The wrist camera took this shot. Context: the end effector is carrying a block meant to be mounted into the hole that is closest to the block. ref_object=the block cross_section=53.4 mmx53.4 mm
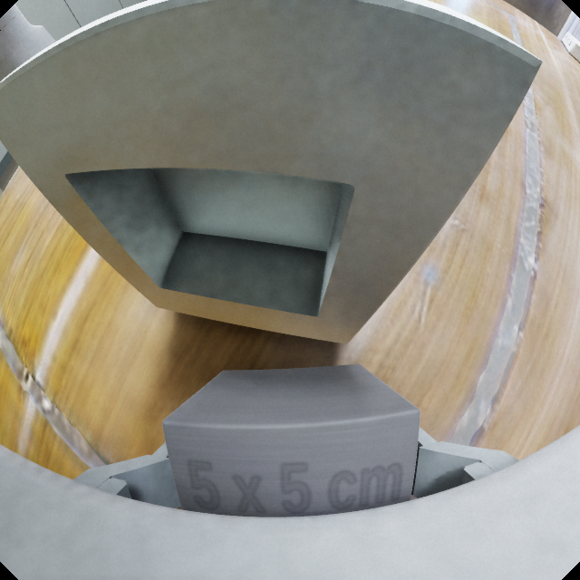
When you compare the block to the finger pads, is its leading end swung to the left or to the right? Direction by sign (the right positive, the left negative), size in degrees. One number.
0

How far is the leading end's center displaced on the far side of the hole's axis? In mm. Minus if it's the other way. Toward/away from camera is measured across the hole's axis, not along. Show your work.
Leading end at (290, 387), hole at (210, 258)
Gap along the axis ≈ 24.2 mm
Pushed straight in, it lands at (304, 308)
Its miss has a component of 26.5 px further from the camera
Scale that way ≈ 1.45 px/mm
Offset = 26.5 / 1.45 = 18.3 mm
=> 18.3

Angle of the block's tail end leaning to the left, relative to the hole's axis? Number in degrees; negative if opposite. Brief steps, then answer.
Leading end at (290, 387)
30 mm back along its center line: (295, 474)
If it were straight, that would be at (271, 486)
The difference has a component of 27.9 px to the right
At about 3.33 px/mm, that's 27.9 / 3.33 = 8.4 mm
Its tail end leans asin(8.4 / 30) = 16° that way, so its leading end points to the left
=> -16

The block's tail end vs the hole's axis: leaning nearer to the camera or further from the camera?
further

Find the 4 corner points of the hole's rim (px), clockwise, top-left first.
(63, 174), (355, 185), (317, 317), (159, 287)

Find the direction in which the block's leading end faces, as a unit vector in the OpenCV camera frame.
[-0.05, -1.00, 0.08]

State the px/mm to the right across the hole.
4.0
